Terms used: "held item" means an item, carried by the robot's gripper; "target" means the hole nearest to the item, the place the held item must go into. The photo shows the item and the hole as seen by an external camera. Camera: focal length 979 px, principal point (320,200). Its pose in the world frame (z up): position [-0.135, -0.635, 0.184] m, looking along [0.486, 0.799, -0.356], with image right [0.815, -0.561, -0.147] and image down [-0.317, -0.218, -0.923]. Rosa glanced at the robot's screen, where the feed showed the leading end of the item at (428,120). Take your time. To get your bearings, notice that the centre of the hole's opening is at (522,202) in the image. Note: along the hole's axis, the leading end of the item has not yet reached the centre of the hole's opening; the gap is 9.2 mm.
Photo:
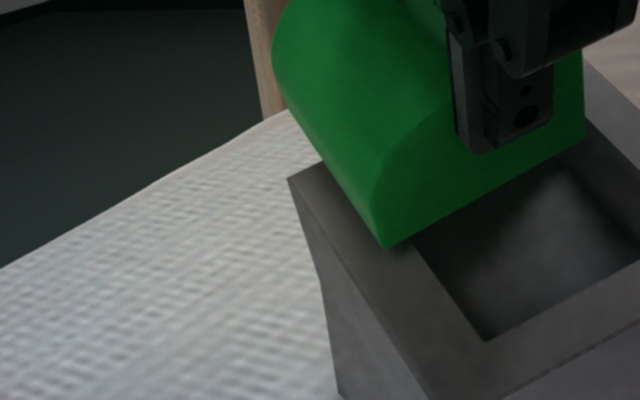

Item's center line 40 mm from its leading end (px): (403,17)
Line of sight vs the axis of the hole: 38 degrees
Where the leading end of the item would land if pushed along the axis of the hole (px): (431,142)

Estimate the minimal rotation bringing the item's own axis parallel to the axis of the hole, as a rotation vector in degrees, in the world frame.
[0, 4, 2]

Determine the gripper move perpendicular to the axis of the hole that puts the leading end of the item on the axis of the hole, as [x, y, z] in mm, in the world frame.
[3.4, -31.5, -12.3]

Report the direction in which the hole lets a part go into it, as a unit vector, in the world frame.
[0.32, 0.38, -0.87]

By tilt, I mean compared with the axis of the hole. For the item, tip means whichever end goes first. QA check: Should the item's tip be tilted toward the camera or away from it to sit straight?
The tip should be tilted 2° toward the camera.

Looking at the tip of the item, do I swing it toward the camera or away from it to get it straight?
Toward

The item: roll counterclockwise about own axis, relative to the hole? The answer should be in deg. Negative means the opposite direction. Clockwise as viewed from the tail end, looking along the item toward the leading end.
0

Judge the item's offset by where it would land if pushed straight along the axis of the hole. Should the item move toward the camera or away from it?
toward

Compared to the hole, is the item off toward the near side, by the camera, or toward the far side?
Toward the far side, 24.7 mm.

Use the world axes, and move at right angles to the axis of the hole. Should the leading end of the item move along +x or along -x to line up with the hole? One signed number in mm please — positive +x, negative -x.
3.4

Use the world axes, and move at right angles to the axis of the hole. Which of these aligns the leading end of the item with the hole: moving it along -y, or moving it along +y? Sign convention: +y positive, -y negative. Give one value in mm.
-31.5

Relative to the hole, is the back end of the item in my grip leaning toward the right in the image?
No

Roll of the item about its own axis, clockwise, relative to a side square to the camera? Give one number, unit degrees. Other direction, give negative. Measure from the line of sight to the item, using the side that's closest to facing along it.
-20
